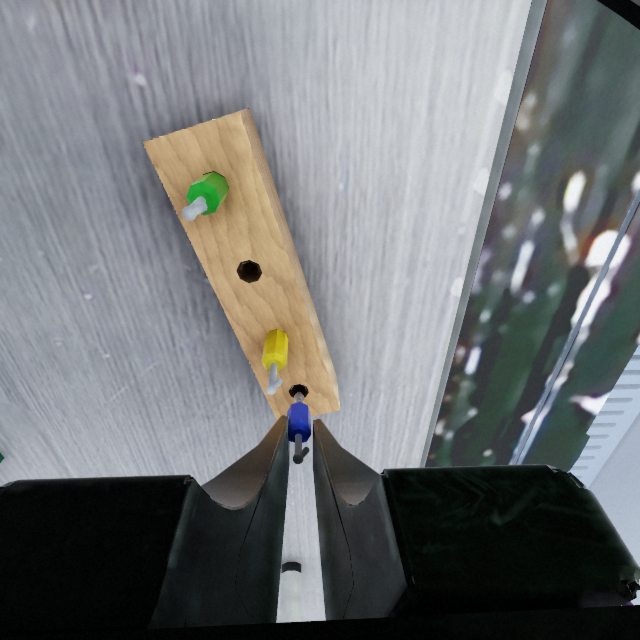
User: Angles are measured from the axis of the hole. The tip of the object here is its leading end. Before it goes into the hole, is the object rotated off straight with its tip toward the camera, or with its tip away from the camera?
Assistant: It's rotated with its tip away from the camera.

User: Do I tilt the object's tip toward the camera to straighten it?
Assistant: Yes.

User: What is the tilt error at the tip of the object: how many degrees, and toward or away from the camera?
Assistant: 17° away from the camera
